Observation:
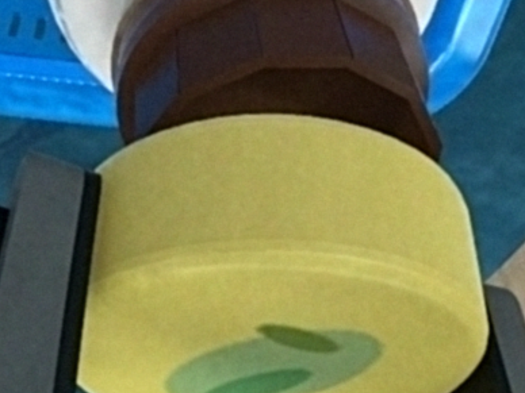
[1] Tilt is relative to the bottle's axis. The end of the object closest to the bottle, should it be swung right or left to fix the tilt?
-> It should be swung left.

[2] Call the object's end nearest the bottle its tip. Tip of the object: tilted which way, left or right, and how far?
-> 7.4° to the right

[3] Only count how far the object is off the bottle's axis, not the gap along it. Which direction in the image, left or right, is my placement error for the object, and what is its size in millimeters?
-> Left, 3.1 mm

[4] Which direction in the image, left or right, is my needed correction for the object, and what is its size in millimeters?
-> Right, 3.1 mm

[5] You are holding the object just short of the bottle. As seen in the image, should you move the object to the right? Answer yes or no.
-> Yes

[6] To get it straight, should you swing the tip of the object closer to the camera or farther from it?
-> farther

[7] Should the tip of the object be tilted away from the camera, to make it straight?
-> Yes
